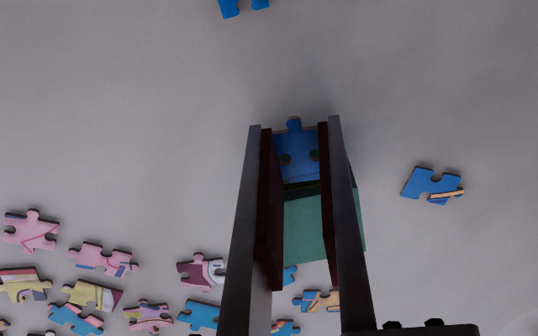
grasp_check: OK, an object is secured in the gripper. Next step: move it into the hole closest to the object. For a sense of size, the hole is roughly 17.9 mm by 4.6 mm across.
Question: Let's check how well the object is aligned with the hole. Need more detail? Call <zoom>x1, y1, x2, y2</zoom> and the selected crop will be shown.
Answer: <zoom>230, 80, 400, 250</zoom>
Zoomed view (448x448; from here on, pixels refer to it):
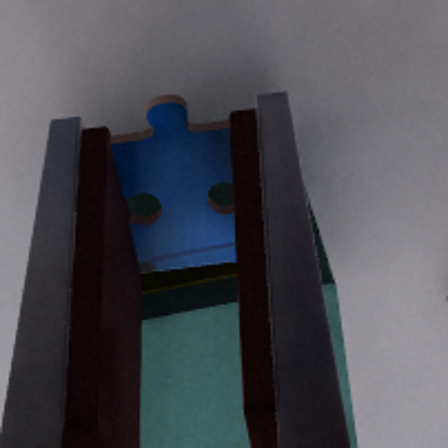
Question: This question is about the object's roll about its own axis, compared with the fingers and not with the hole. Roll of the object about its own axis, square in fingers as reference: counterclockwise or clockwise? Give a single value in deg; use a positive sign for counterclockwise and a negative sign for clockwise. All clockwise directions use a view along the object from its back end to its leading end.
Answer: 2
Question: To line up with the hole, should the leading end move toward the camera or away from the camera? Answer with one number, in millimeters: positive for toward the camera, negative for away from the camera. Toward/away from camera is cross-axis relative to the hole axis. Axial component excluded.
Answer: -4.6
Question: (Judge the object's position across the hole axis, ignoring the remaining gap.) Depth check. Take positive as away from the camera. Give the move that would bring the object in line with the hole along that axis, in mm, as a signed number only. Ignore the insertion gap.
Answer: +4.6
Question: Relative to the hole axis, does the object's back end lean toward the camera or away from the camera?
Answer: toward
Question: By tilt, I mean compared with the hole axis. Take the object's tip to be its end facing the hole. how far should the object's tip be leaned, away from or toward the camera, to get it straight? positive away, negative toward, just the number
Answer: -4°
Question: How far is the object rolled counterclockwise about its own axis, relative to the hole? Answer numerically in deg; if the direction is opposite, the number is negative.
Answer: -6
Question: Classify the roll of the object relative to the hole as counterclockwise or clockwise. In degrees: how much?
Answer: clockwise, 6°
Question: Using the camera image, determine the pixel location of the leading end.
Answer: [197, 262]
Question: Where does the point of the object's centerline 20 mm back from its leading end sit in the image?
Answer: [171, 133]
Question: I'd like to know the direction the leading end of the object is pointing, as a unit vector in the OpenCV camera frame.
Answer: [0.18, 0.73, 0.66]
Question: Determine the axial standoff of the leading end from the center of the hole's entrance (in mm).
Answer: 4.8 mm
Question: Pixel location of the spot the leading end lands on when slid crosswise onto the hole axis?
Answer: [187, 240]
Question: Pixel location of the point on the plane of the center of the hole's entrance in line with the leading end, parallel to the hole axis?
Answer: [203, 292]
